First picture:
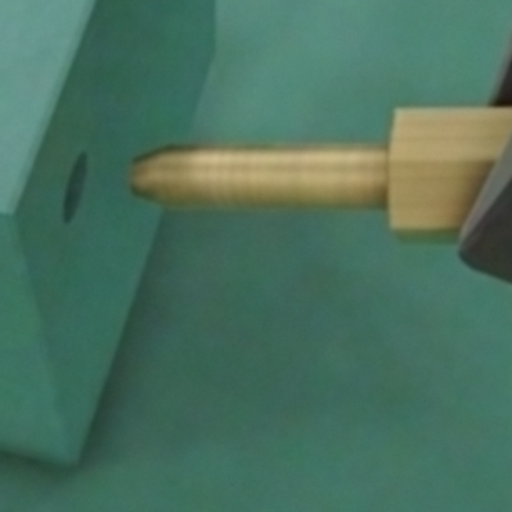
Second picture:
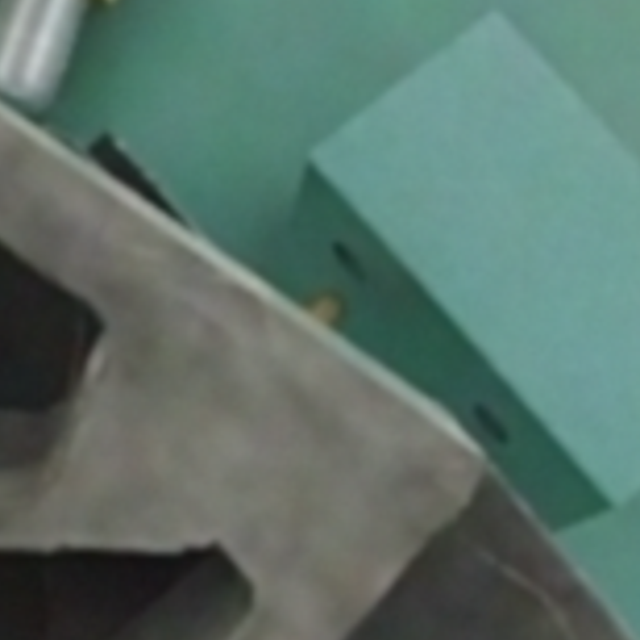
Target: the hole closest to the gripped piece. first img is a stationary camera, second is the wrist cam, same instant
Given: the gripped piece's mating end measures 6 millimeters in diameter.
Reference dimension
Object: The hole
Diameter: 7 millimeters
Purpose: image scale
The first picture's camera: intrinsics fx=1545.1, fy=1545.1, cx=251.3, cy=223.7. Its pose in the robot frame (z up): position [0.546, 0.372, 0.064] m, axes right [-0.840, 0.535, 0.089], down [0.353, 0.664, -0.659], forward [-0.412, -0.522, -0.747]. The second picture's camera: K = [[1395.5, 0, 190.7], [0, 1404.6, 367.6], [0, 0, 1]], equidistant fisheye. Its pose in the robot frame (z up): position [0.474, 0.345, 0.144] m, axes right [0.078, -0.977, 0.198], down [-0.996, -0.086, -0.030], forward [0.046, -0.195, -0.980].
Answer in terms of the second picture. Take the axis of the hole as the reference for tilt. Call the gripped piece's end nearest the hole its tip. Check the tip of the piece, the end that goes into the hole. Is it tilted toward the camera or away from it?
Away from it
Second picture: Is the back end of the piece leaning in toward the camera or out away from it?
toward
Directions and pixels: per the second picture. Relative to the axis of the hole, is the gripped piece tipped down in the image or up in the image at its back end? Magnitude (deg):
Down, 5.8 degrees
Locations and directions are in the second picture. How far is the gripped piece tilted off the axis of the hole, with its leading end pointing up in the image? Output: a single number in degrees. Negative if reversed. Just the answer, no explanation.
5.8
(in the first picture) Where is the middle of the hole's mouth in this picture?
[75, 187]
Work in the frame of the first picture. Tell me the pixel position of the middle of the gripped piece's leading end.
[135, 176]
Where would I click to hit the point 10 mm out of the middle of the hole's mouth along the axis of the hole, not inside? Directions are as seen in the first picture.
[179, 213]
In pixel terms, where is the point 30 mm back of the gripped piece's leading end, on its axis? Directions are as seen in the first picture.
[457, 177]
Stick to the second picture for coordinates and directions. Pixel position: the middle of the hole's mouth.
[349, 262]
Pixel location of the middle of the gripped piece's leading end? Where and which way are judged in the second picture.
[336, 299]
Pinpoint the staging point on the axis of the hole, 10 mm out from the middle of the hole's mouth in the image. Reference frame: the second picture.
[296, 305]
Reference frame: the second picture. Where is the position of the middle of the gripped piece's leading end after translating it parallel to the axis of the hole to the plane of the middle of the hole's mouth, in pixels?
[362, 278]
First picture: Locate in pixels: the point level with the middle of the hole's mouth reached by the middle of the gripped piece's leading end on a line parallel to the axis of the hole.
[85, 164]
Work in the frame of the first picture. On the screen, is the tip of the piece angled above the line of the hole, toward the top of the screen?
No
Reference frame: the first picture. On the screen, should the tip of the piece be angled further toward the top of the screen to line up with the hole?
Yes
